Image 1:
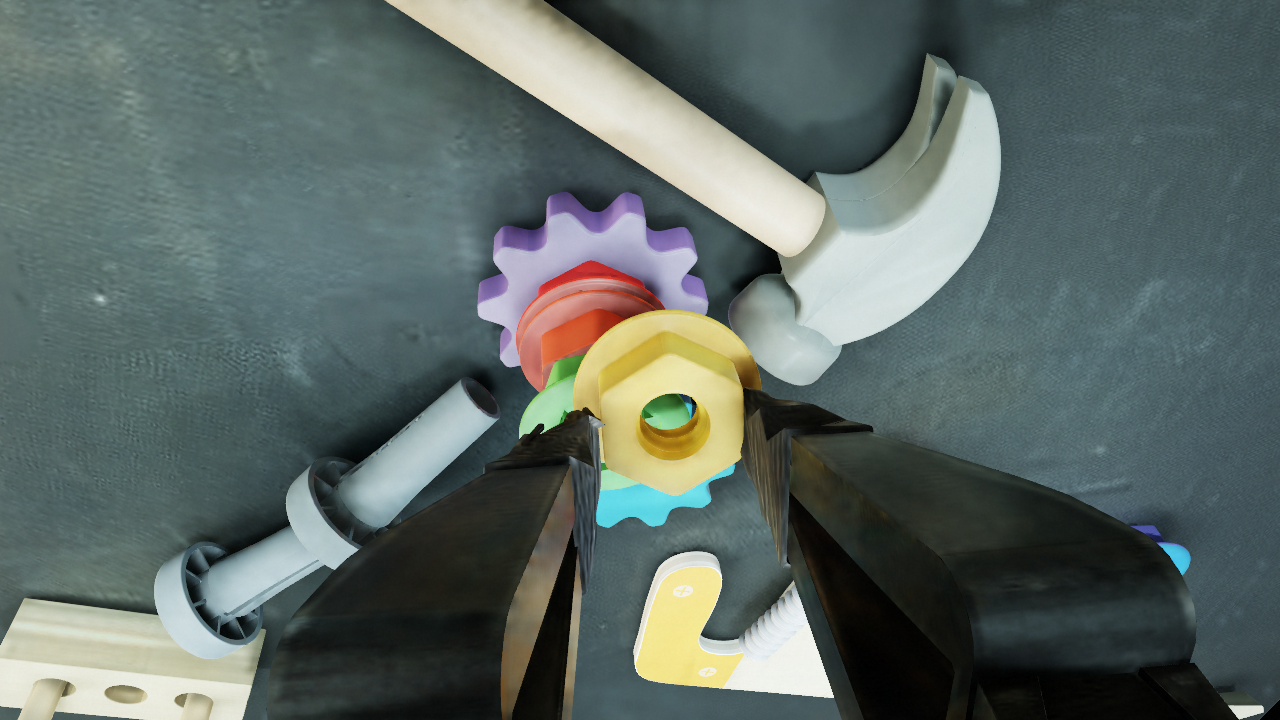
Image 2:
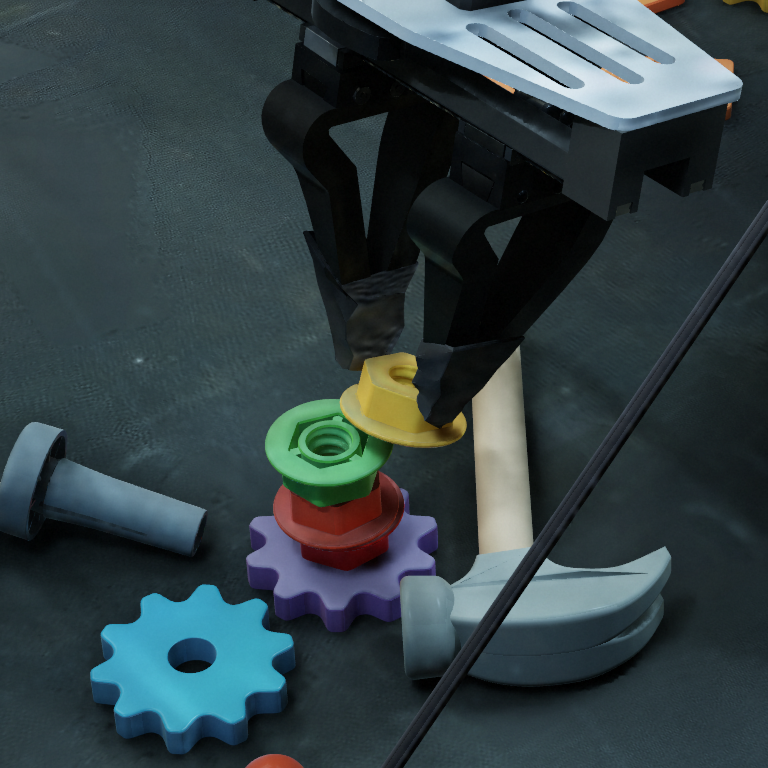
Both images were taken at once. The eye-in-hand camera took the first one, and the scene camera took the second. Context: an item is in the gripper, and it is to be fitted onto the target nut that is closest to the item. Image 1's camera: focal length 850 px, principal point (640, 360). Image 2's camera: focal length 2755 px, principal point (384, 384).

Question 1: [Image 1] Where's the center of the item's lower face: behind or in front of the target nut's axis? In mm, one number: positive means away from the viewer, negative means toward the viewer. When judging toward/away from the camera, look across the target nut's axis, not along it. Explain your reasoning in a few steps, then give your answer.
Image 1: leading end at (667, 396), target nut at (606, 436)
Image 2: leading end at (402, 416), target nut at (329, 439)
Let g be the gap along the axis, d the offset away from image 1's camera, and s the offset to the right in image 1
s ≈ 12.6 mm
In image 1 it looks -6.2 mm out along the axis: 0.73 g + 0.68 d - 0.03 s = -6.2
In image 2 it looks 4.7 mm out along the axis: 0.75 g - 0.41 d - 0.52 s = 4.7
Solving: g = 6.5 mm, d = -15.5 mm
Final answer: -15.5

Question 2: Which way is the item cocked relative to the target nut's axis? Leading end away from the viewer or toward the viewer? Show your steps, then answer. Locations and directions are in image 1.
Leading end at (667, 396)
10 mm back along its center line: (671, 421)
If it were straight, that would be at (674, 436)
The difference has a component of 13.1 px toward the viewer
At about 3.96 px/mm, that's 13.1 / 3.96 = 3.3 mm
Its tail end leans asin(3.3 / 10) = 19° that way, so its leading end points away from the viewer
Final answer: away

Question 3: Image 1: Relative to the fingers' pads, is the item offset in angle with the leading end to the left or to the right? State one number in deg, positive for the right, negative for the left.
0

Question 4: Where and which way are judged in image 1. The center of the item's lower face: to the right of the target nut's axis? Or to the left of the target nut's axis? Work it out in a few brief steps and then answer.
Leading end at (667, 396), target nut at (606, 436)
Gap along the axis ≈ 6.6 mm
Pushed straight on, it lands at (663, 372)
Its miss has a component of 64.7 px to the right
Scale that way ≈ 5.13 px/mm
Offset = 64.7 / 5.13 = 12.6 mm
Final answer: right

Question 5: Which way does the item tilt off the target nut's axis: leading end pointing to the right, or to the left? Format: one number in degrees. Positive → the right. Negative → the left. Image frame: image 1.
1
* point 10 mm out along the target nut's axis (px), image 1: (609, 474)
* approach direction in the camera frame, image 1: [-0.10, -0.66, 0.74]
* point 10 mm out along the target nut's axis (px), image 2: (327, 411)
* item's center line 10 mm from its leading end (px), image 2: (410, 384)
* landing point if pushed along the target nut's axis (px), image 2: (403, 435)
